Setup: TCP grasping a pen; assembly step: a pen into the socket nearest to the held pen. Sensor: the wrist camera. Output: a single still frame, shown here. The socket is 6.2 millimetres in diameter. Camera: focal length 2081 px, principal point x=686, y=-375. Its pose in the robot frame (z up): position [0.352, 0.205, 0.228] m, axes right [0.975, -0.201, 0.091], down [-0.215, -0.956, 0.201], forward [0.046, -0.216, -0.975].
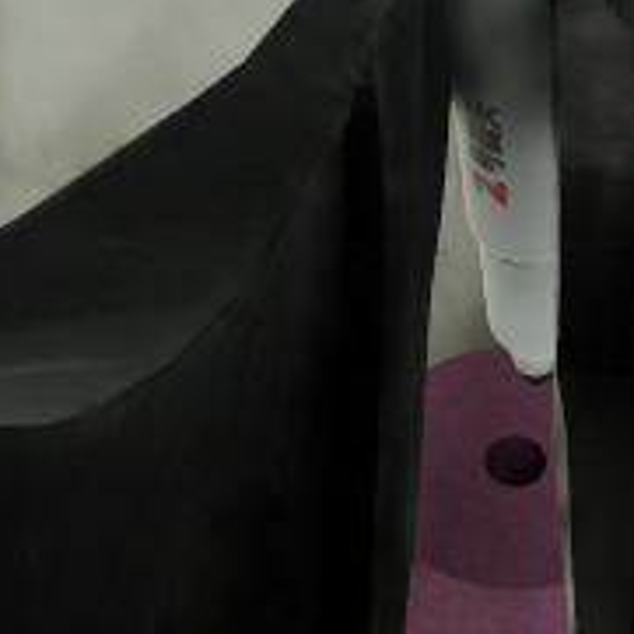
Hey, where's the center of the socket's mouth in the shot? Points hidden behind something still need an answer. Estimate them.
x=515, y=461

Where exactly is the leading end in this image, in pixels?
x=537, y=383

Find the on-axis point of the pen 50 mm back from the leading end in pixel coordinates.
x=524, y=122

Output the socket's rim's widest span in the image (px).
62 px

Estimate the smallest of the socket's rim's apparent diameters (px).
51 px

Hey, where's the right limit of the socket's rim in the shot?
x=546, y=464

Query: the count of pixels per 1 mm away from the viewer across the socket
8.3

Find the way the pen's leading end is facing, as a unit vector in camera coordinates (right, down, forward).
[-0.03, 0.66, 0.75]

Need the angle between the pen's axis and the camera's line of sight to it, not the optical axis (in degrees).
21.7 deg

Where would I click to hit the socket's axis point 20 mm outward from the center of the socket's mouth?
x=532, y=317

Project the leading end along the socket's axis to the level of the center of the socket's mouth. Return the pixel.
x=521, y=516

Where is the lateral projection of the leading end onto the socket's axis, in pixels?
x=530, y=328

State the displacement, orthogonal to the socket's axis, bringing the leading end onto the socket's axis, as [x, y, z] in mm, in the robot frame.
[-0.1, 2.0, -6.3]

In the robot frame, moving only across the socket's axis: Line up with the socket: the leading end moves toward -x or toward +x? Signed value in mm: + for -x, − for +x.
0

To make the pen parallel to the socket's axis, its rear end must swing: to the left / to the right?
Right

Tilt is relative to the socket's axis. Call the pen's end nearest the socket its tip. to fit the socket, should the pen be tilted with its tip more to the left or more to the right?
left

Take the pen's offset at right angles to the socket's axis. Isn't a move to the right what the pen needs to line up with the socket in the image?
No

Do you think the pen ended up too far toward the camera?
Yes

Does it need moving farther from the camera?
Yes.

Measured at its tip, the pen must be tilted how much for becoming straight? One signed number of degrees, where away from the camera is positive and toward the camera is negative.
-20.4°

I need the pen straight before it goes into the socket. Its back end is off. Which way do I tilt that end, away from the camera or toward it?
Away from the camera.

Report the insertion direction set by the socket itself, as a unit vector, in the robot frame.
[-0.28, -0.91, -0.29]

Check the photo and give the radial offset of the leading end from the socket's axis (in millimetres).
7 mm
